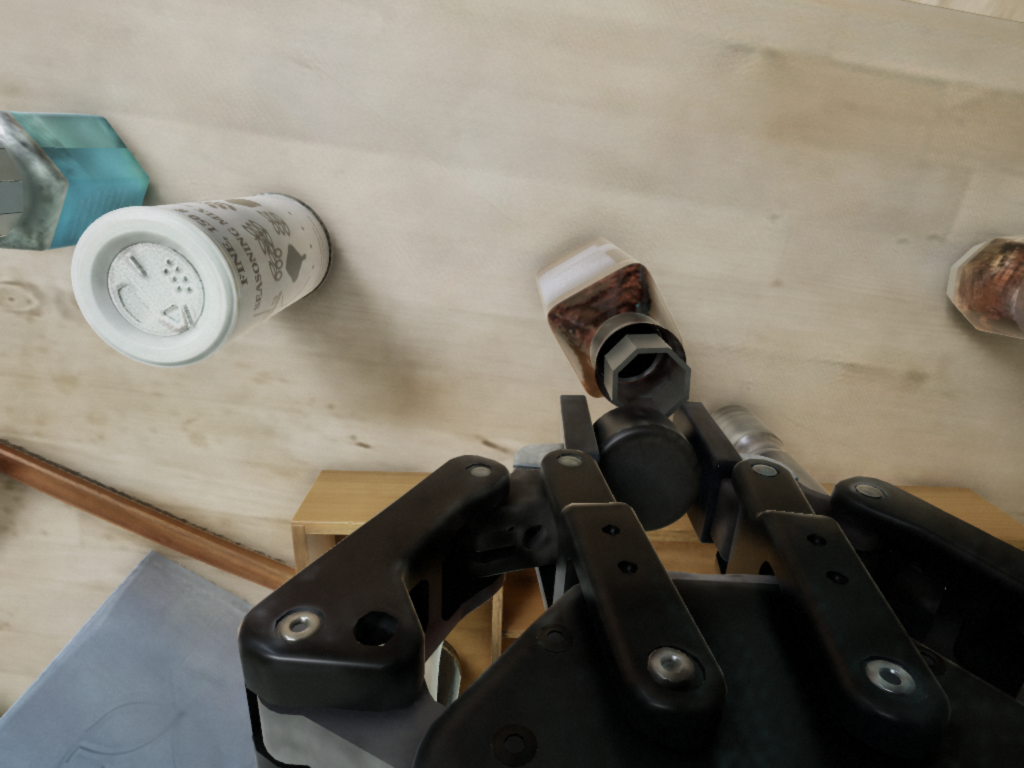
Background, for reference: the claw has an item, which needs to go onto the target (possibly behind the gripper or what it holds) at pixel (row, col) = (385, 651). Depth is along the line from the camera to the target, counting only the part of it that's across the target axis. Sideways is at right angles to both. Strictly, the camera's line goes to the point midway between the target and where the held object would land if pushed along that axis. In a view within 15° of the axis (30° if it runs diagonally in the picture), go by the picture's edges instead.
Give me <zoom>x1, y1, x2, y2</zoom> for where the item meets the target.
<zoom>420, 300, 770, 650</zoom>
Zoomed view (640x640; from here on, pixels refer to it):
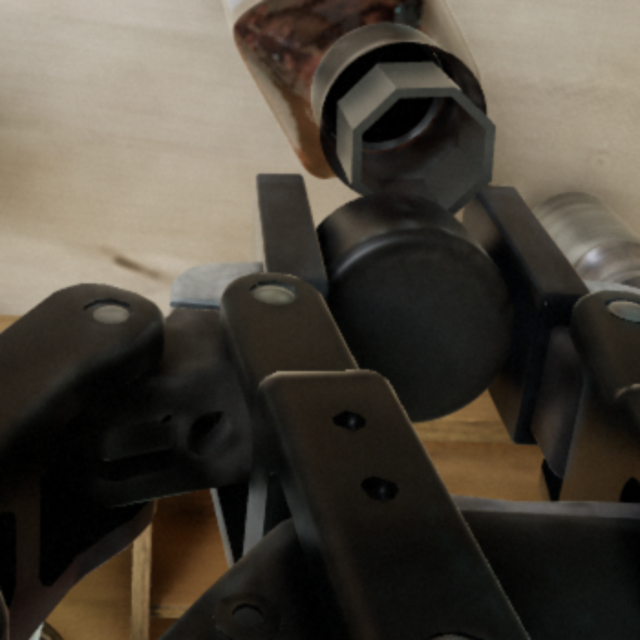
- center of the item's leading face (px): [387, 279]
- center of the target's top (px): [423, 155]
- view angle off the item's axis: 23.7 degrees
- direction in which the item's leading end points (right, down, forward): [0.01, -0.25, 0.97]
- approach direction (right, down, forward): [-0.01, -0.33, 0.94]
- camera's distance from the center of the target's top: 16.3 cm
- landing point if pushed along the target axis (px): [379, 262]
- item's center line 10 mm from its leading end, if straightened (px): [402, 312]
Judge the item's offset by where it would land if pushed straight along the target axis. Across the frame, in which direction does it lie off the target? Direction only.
left
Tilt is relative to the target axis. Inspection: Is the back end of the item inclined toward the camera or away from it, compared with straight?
The back end is inclined 4.8° toward the camera.
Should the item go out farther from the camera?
No
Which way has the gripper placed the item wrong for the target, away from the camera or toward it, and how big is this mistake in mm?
Away from the camera, 12.0 mm.
